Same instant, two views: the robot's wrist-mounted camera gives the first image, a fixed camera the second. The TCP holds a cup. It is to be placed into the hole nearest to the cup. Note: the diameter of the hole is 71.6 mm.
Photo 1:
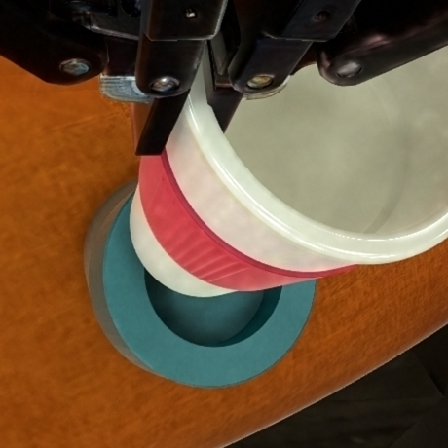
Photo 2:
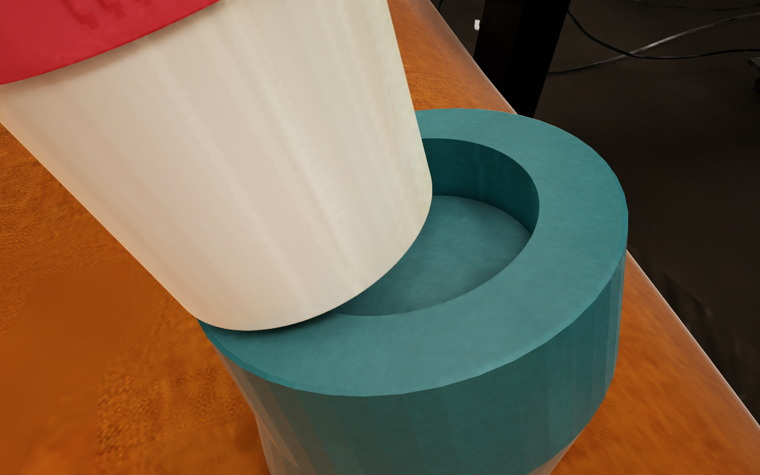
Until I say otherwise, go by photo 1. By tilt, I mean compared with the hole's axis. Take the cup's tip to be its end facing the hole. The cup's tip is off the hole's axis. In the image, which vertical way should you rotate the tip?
Up
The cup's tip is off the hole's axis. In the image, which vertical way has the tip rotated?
Down
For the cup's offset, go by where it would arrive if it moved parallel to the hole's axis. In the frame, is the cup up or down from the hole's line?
It's up from the line in the frame.
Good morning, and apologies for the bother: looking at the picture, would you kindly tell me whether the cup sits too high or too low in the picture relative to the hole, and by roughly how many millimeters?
Too high, by 23.6 mm
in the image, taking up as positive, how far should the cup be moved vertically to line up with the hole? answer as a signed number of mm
-23.6 mm
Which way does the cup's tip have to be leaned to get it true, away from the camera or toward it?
Toward
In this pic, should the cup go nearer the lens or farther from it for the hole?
Farther
